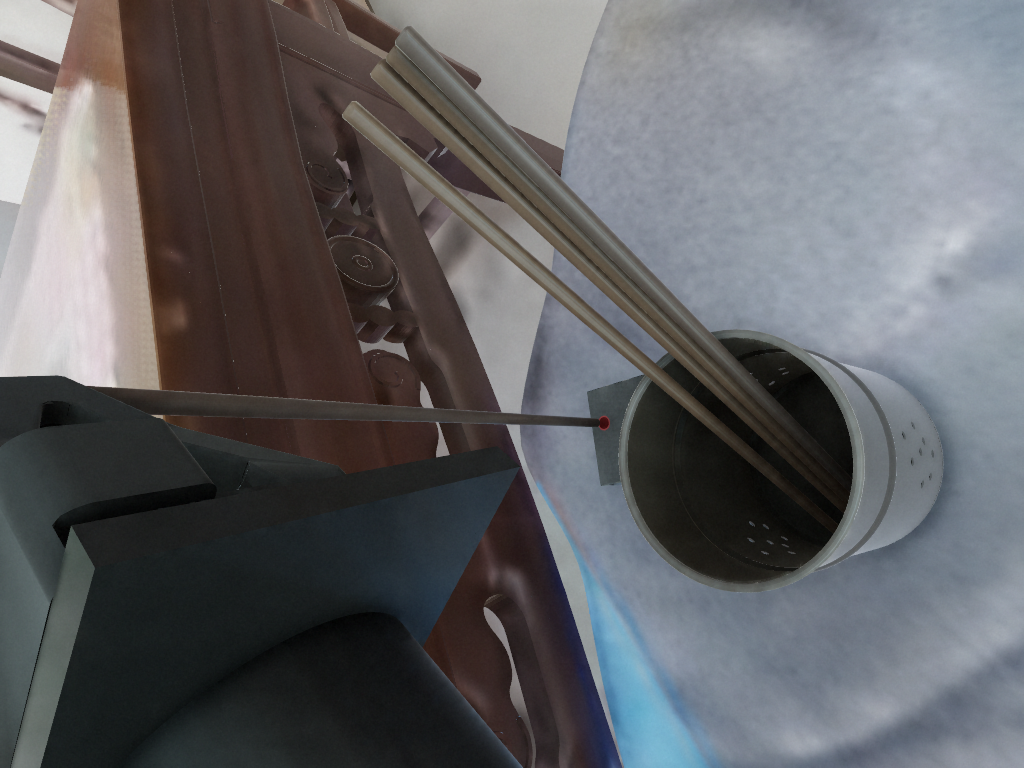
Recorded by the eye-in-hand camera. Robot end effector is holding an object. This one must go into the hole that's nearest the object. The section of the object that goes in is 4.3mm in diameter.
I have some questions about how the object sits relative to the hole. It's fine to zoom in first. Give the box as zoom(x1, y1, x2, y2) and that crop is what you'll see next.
zoom(550, 370, 650, 470)
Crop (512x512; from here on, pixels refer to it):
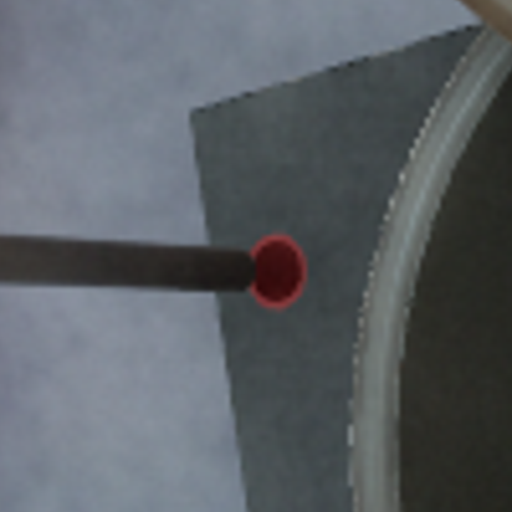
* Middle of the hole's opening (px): (276, 271)
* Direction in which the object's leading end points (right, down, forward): [0.72, 0.07, 0.70]
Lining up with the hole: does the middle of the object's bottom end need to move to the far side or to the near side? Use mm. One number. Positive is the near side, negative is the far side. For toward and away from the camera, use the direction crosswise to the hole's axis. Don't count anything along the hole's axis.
-3
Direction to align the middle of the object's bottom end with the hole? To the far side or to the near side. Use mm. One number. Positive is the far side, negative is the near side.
3
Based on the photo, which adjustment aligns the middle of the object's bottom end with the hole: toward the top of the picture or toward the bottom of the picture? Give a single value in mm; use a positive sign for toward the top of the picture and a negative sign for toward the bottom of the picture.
0
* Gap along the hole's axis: 8 mm
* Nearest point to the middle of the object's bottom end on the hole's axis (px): (219, 268)
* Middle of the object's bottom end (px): (243, 270)
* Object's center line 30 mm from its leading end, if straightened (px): (9, 257)
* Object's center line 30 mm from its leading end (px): (10, 259)
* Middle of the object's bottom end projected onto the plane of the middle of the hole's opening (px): (300, 273)
